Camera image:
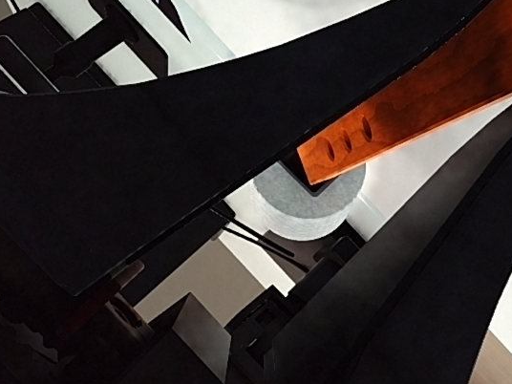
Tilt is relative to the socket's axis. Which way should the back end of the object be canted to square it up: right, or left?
It should be canted left.
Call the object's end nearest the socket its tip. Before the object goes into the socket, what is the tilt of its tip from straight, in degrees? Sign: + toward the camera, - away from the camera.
-9°
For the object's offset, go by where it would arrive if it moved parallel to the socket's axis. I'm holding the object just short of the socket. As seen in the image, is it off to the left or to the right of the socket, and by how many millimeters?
To the right, 2.2 mm
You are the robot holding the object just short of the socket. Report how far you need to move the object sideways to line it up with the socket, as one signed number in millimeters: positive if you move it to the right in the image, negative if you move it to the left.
-2.2 mm
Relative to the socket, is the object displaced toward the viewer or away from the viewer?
Toward the viewer
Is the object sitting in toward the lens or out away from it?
in
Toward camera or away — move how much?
2.0 mm away from the camera.
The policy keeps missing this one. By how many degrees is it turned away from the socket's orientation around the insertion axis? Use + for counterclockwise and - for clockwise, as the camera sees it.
-23°
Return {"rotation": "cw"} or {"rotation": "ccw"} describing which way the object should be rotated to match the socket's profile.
{"rotation": "ccw"}
